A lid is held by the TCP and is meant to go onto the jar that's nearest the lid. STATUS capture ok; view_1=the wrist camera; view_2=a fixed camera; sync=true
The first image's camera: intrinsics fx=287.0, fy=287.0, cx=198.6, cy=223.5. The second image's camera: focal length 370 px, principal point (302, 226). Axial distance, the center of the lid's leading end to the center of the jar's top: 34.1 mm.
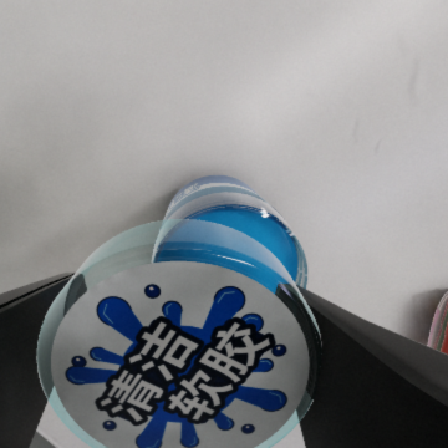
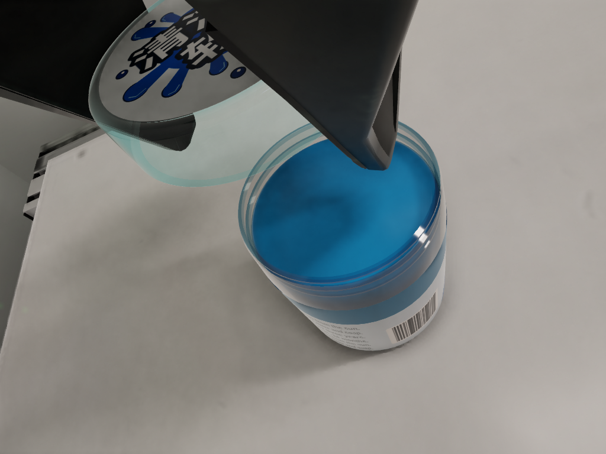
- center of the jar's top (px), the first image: (229, 283)
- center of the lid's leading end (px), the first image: (183, 331)
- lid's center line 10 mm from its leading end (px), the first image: (182, 358)
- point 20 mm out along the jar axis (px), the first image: (236, 313)
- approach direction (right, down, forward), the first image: [-0.02, -0.31, 0.95]
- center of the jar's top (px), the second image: (330, 186)
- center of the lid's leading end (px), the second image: (242, 84)
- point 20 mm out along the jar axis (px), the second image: (311, 140)
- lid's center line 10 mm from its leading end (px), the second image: (222, 49)
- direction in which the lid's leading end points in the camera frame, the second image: [0.32, 0.51, 0.80]
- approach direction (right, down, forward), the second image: [0.31, 0.51, 0.80]
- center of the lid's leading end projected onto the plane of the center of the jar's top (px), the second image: (287, 169)
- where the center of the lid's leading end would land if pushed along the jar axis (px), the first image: (186, 272)
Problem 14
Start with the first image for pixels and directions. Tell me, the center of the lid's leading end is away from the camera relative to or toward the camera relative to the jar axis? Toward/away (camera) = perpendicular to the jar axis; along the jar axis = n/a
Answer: toward
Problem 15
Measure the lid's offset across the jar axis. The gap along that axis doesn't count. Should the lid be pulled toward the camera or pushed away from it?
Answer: pushed
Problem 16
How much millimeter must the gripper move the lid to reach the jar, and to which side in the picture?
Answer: 16 mm to the right
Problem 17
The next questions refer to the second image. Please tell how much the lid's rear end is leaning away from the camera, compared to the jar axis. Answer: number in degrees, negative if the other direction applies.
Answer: 1
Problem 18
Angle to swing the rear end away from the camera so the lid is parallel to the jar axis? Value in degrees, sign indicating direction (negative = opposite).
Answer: -1
